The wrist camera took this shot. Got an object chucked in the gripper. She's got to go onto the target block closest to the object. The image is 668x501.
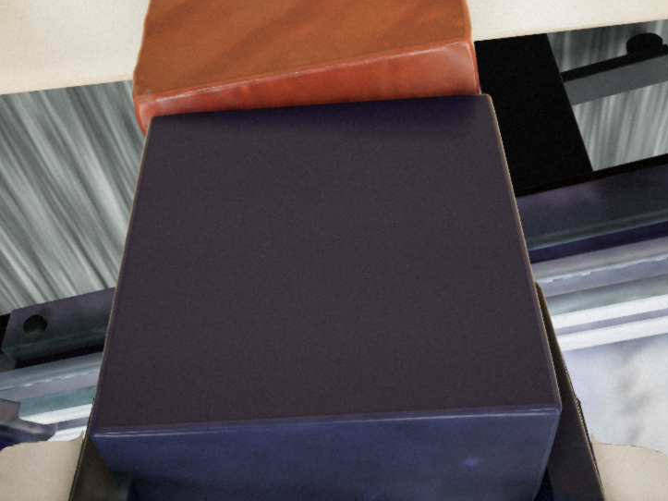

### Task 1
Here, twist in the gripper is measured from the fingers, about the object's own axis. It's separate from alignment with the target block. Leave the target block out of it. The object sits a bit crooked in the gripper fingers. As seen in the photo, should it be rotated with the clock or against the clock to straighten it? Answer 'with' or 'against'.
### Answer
with
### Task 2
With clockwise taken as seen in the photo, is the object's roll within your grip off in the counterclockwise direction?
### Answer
Yes
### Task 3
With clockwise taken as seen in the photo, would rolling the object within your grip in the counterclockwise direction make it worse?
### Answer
Yes
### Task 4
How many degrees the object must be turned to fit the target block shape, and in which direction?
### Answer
9.1° counterclockwise
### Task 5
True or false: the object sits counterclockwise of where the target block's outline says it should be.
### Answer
False.
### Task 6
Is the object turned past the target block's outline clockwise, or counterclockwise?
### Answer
clockwise
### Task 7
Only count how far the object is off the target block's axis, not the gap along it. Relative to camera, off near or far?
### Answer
Far
